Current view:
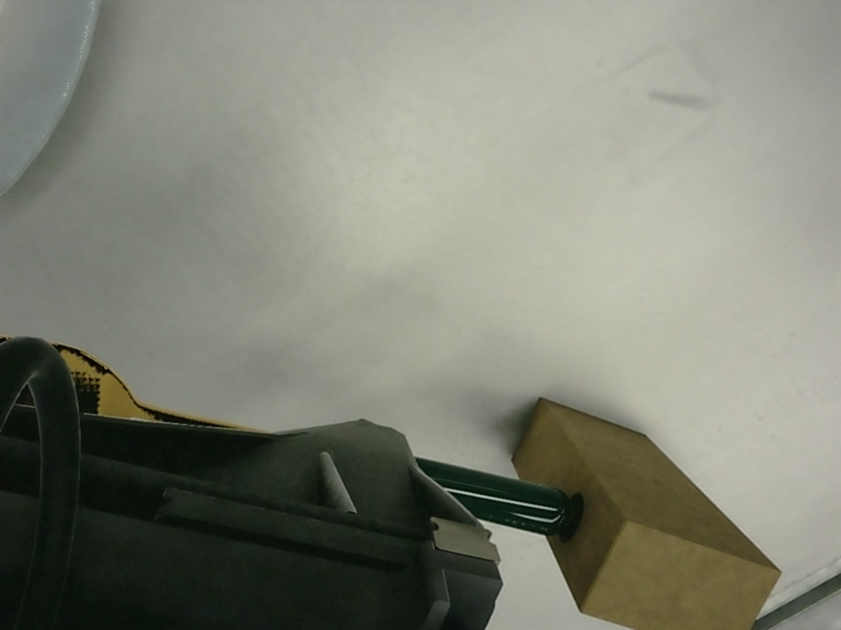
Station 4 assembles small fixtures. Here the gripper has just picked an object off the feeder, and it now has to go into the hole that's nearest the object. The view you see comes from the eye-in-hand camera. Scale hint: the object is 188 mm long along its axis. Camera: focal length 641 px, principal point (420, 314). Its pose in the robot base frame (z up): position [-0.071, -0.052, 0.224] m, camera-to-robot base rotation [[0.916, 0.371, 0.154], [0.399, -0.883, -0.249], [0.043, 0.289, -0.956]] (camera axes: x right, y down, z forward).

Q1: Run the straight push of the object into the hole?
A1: No. Swing the object's rear end 4° up in the image and 2° farther from the camera, pivoting on its leading end. Then guide it straight in.
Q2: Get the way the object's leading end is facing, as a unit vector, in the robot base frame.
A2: [0.99, 0.08, -0.07]
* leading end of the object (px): (569, 516)
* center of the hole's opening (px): (570, 517)
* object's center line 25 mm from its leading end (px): (491, 497)
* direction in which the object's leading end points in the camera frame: [0.94, 0.28, 0.20]
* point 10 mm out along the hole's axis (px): (540, 507)
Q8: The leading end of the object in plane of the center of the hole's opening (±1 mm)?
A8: yes
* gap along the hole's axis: 1 mm
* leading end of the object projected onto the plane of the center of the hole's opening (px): (571, 517)
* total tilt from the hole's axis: 5°
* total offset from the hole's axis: 0 mm
